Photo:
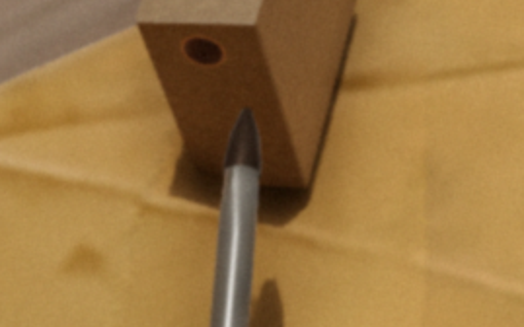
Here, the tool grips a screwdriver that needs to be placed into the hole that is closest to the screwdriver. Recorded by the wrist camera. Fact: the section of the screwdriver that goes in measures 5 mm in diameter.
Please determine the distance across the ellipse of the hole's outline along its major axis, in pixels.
41 px
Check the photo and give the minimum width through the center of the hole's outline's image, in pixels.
25 px
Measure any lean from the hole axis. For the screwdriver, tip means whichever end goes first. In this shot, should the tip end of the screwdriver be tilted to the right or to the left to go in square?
It should be tilted to the right.
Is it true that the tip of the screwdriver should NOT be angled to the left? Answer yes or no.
yes
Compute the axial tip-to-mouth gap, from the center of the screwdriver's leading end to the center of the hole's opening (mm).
10 mm
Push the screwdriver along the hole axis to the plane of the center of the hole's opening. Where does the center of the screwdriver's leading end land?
[263, 56]
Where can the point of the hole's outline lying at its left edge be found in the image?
[183, 45]
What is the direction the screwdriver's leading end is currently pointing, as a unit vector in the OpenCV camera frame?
[0.08, -0.91, 0.40]
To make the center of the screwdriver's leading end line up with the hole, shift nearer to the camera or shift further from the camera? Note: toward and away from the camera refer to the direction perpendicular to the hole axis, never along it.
Further
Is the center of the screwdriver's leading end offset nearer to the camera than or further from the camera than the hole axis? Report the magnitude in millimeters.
Nearer, 3 mm
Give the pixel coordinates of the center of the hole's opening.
[203, 51]
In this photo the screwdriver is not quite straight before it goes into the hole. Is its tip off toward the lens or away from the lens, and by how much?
Toward the lens, 4°
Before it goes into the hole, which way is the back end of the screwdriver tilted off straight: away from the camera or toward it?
The back end is tilted 4° away from the camera.
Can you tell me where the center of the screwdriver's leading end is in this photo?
[247, 110]
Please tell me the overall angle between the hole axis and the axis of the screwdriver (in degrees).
11°
